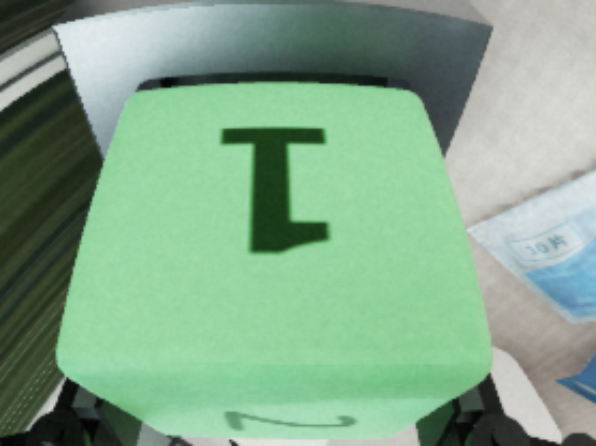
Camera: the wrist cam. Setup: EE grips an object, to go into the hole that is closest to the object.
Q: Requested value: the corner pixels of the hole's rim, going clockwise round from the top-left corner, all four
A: (132, 81), (424, 82), (373, 243), (178, 244)
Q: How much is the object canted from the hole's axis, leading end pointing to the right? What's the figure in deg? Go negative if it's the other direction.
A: 1
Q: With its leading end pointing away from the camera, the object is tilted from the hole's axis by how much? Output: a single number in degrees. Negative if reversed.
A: -2
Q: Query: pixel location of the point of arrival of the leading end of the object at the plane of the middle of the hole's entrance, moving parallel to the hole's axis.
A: (277, 165)
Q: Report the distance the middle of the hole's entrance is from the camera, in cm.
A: 13.2 cm
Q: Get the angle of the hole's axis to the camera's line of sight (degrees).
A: 44 degrees
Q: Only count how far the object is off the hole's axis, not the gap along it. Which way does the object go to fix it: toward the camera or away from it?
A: Away from the camera, 3 mm.
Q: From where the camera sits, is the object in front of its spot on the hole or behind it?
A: in front
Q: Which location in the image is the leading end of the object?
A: (278, 177)
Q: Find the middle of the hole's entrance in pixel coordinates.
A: (278, 172)
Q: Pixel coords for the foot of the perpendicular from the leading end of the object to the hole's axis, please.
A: (279, 184)
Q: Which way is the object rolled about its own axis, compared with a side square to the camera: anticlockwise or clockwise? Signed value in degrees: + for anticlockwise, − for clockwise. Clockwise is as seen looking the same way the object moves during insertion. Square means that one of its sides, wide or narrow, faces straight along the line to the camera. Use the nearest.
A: -1
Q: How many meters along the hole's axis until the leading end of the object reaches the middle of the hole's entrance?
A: 0.005 m
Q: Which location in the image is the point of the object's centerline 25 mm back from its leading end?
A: (278, 245)
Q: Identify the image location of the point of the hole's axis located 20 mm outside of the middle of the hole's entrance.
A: (280, 221)
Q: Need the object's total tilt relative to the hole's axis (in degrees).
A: 3 degrees
